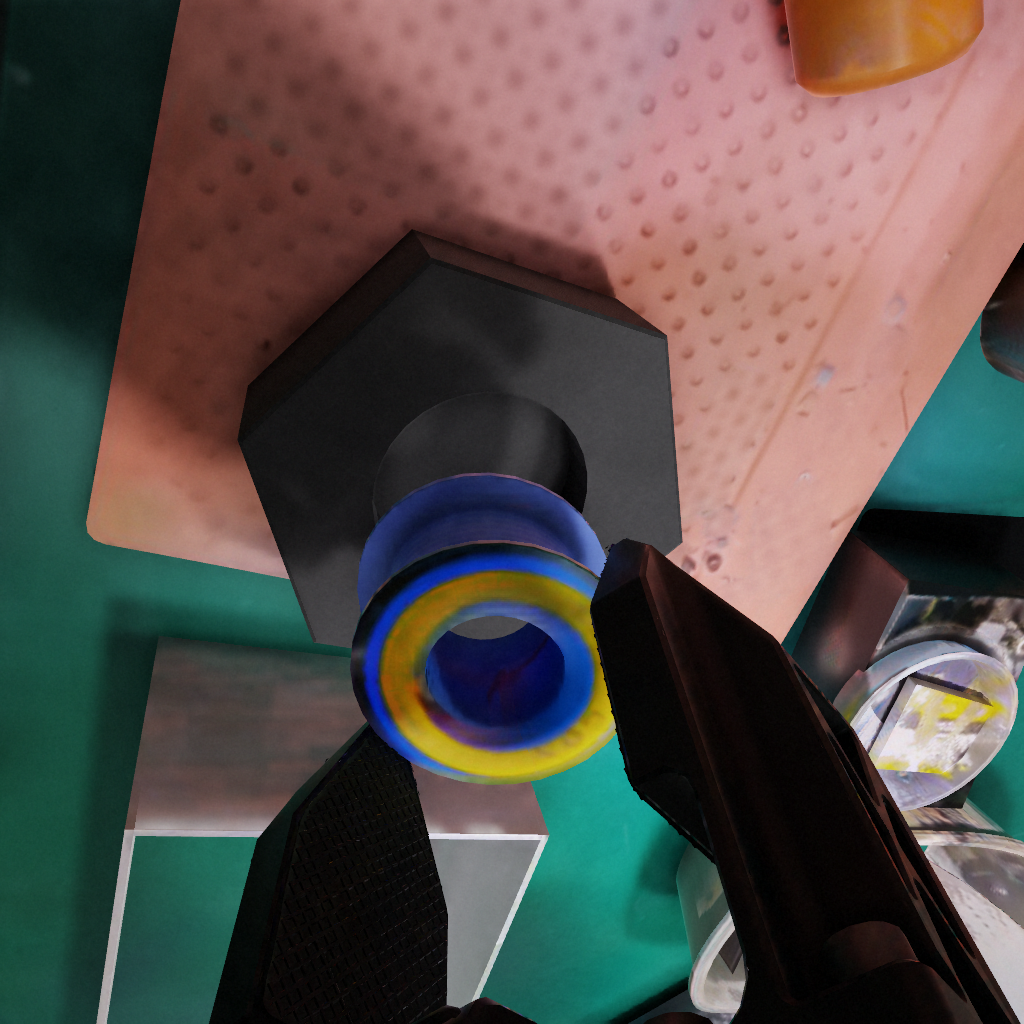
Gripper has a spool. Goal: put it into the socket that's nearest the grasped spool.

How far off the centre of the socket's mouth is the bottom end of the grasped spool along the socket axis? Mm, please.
28.0 mm
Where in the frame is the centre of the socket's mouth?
(482, 497)
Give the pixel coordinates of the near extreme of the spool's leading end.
(442, 477)
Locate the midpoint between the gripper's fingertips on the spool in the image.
(492, 645)
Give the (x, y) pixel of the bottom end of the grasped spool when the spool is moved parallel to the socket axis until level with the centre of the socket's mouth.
(457, 512)
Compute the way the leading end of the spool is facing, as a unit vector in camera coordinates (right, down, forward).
[0.01, -0.46, 0.89]
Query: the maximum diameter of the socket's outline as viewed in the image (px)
220 px
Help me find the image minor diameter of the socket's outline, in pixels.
192 px
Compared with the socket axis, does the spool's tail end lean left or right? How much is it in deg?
Left, 12°
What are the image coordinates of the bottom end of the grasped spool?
(483, 588)
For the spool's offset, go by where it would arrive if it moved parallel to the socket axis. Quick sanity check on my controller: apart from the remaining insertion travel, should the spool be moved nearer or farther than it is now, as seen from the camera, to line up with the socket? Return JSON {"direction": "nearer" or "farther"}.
{"direction": "nearer"}
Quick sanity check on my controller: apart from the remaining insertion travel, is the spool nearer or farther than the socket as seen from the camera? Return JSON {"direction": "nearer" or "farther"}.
{"direction": "farther"}
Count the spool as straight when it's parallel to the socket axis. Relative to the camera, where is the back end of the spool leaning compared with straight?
Toward the camera
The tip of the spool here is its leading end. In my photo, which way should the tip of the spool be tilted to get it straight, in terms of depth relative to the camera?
Toward the camera
